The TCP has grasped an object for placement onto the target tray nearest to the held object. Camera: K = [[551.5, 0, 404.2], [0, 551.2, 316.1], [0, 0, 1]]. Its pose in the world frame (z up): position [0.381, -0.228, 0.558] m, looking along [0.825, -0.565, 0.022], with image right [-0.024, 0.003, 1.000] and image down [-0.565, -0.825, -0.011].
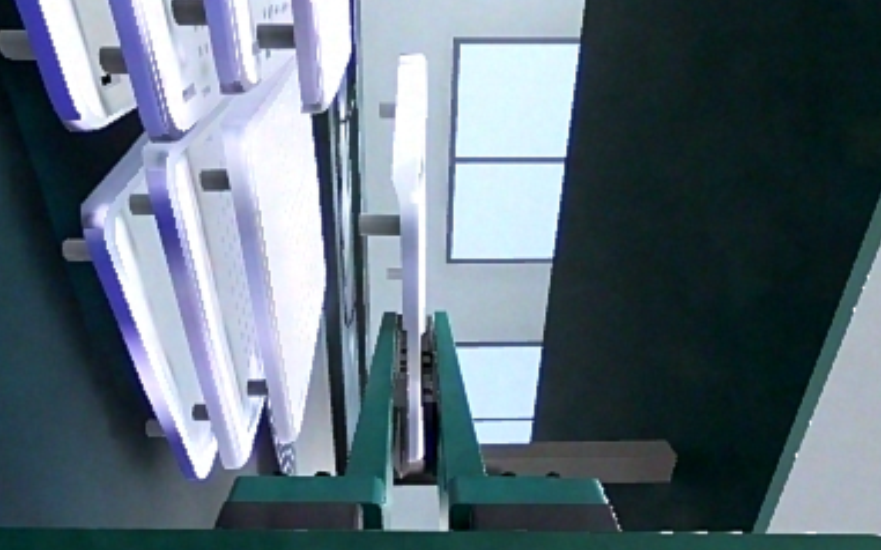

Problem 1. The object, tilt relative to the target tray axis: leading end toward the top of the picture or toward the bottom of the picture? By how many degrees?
1 degree up

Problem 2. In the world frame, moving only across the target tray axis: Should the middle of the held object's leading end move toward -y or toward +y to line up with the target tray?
+y

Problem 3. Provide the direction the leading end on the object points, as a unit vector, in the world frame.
[0.06, -0.02, -1.00]

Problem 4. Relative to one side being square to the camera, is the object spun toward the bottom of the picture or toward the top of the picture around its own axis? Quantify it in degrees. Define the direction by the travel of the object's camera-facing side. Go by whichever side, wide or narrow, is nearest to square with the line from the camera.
35 degrees down

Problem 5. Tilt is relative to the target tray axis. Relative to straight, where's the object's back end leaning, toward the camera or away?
It's leaning toward the camera.

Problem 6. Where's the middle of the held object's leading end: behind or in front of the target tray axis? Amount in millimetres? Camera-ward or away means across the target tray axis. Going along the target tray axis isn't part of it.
Unclear from this view: somewhere between 11.0 mm in front and 13.0 mm behind. I'd look again from closer, or from another side.

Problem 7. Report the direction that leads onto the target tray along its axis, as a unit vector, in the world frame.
[0.00, 0.00, -1.00]

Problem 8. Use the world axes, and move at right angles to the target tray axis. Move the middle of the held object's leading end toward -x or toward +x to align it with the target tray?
+x
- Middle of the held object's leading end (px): [377, 255]
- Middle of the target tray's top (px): [301, 237]
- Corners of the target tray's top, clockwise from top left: [306, 51], [327, 285], [296, 456], [246, 133]
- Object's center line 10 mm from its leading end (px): [403, 256]
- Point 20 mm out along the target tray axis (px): [352, 237]
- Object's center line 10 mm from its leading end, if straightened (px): [403, 255]
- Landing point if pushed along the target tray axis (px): [299, 256]
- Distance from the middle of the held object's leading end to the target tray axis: 9.9 mm
